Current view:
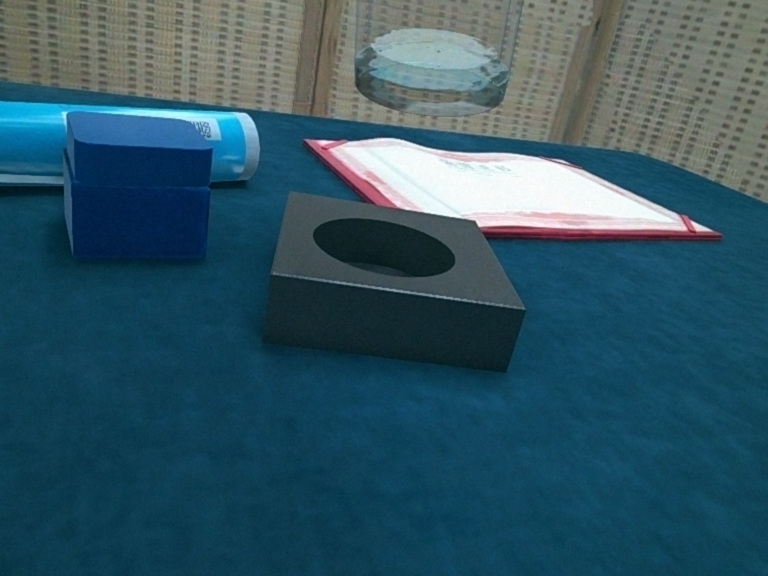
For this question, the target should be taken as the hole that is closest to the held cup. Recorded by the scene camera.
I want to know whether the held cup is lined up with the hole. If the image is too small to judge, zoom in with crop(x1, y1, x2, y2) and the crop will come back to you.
crop(280, 0, 680, 400)
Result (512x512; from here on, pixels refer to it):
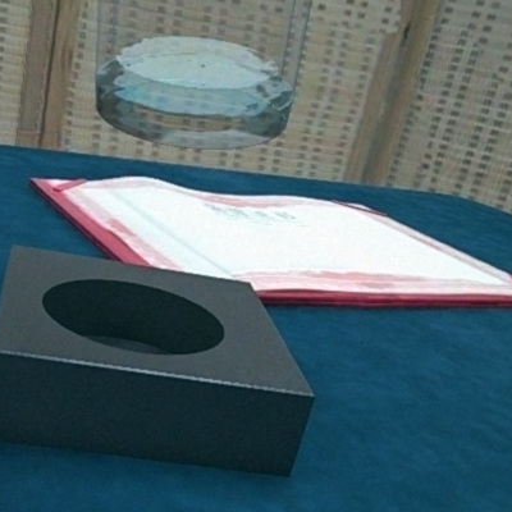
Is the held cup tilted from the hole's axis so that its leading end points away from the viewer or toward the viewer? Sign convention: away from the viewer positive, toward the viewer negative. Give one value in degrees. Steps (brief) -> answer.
If it were straight, the held cup would be seen about 83° from end-on
It's seen about 70° from end-on
Its upper end leans 83 - 70 = 13° toward the viewer, so its leading end points away from the viewer
Answer: 13
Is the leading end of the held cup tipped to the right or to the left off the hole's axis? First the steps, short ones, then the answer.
Leading end at (191, 111)
30 mm back along its center line: (201, 20)
If it were straight, that would be at (210, 18)
The difference has a component of 8.6 px to the left
At about 3.07 px/mm, that's 8.6 / 3.07 = 2.8 mm
Its upper end leans asin(2.8 / 30) = 5° that way, so its leading end points to the right
Answer: Right
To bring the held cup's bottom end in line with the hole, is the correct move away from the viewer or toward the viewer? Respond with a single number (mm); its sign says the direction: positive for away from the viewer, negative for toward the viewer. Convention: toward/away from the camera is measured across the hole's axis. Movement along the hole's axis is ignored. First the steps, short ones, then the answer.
Leading end at (191, 111), hole at (134, 313)
Gap along the axis ≈ 75.1 mm
Pushed straight in, it lands at (149, 311)
Its miss has a component of 5.2 px away from the viewer
Scale that way ≈ 0.94 px/mm
Offset = 5.2 / 0.94 = 5.5 mm
Answer: -5.5
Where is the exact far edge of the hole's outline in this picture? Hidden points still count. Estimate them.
(140, 284)
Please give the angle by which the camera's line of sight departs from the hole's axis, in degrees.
69°
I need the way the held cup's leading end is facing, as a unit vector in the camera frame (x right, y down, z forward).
[-0.07, 0.79, 0.61]
